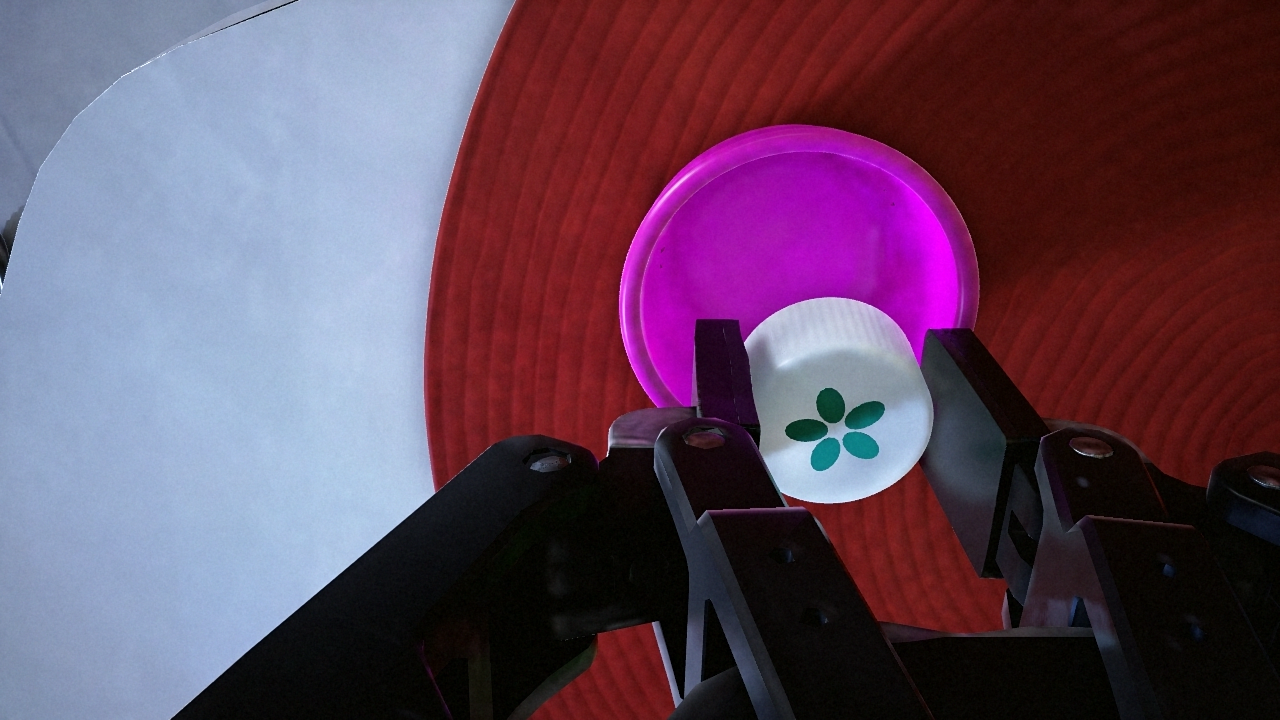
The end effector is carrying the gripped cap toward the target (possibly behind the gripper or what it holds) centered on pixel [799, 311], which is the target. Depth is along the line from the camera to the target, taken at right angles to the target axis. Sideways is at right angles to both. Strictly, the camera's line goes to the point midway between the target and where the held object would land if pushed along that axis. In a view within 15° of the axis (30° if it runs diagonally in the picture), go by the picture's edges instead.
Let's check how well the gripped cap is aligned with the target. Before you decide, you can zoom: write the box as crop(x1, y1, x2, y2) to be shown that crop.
crop(550, 70, 1190, 710)
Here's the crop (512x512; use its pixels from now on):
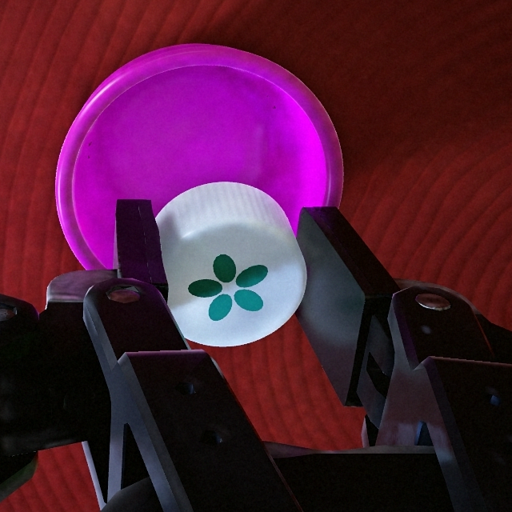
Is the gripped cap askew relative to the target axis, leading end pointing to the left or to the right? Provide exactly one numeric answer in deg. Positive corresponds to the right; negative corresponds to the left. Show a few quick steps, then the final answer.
Leading end at (217, 243)
10 mm back along its center line: (225, 270)
If it were straight, that would be at (225, 266)
The difference has a component of 2.0 px to the left
At about 5.19 px/mm, that's 2.0 / 5.19 = 0.4 mm
Its back end leans asin(0.4 / 10) = 2° that way, so its leading end points to the right
Answer: 2
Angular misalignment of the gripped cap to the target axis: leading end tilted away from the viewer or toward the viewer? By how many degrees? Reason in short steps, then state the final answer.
If it were straight, the gripped cap would be seen about 27° from end-on
It's seen about 33° from end-on
Its back end leans 33 - 27 = 6° away from the viewer, so its leading end points toward the viewer
Answer: Toward, 6°
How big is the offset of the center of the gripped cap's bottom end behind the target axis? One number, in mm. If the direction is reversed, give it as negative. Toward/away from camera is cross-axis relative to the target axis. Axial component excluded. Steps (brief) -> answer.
Leading end at (217, 243), target at (199, 193)
Gap along the axis ≈ 4.9 mm
Pushed straight in, it lands at (214, 233)
Its miss has a component of 43.0 px away from the viewer
Scale that way ≈ 4.35 px/mm
Offset = 43.0 / 4.35 = 9.9 mm
Answer: 9.9
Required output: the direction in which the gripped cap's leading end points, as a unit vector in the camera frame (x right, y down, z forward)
[0.00, -0.51, 0.86]
